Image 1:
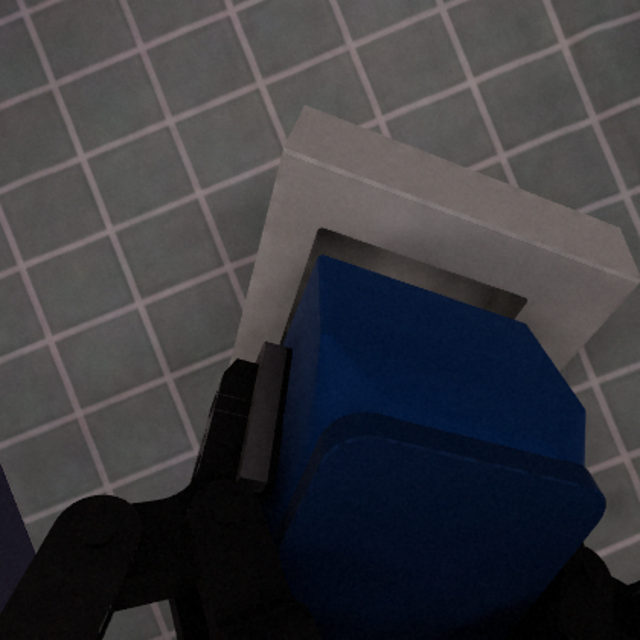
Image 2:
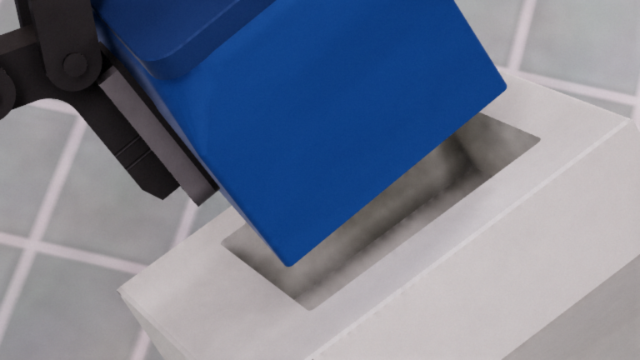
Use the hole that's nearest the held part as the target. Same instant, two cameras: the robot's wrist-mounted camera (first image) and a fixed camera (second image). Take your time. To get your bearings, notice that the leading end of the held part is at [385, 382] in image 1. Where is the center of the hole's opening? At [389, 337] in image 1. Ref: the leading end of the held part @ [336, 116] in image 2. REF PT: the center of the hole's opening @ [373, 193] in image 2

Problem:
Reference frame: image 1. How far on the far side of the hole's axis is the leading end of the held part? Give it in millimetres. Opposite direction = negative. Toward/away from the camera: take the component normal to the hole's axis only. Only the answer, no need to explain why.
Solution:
-5

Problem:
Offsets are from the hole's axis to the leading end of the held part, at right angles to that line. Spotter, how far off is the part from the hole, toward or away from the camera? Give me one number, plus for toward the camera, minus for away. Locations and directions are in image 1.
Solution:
+5 mm

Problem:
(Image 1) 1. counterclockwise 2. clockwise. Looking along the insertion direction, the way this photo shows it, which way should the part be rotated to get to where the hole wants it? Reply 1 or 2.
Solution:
1

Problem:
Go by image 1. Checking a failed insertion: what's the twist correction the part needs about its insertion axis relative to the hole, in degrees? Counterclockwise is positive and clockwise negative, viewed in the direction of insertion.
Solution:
4°

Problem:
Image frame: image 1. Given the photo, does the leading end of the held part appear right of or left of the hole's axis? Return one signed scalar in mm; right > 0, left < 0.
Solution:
0

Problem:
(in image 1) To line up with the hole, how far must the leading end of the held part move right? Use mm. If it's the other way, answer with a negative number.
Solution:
0

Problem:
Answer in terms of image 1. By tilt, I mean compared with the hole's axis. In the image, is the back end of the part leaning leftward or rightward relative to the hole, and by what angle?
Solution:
Rightward, 11°

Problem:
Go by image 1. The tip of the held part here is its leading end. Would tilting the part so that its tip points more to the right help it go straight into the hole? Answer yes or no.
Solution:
yes

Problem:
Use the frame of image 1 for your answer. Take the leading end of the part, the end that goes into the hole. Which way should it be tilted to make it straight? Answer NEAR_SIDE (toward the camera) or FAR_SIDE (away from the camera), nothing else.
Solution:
NEAR_SIDE

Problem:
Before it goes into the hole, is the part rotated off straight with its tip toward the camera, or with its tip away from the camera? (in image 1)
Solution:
It's rotated with its tip away from the camera.
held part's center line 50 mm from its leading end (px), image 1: [414, 526]
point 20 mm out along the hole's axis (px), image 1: [384, 385]
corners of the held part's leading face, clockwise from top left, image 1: [319, 252], [528, 324], [434, 479], [245, 438]
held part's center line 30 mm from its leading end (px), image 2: [272, 27]
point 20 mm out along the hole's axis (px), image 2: [330, 124]
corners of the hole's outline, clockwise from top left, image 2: [218, 243], [428, 90], [543, 139], [309, 312]
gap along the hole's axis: 22 mm
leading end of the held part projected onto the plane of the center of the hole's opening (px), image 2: [384, 194]
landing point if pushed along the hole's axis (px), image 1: [390, 327]

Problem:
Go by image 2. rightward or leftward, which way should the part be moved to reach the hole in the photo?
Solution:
leftward
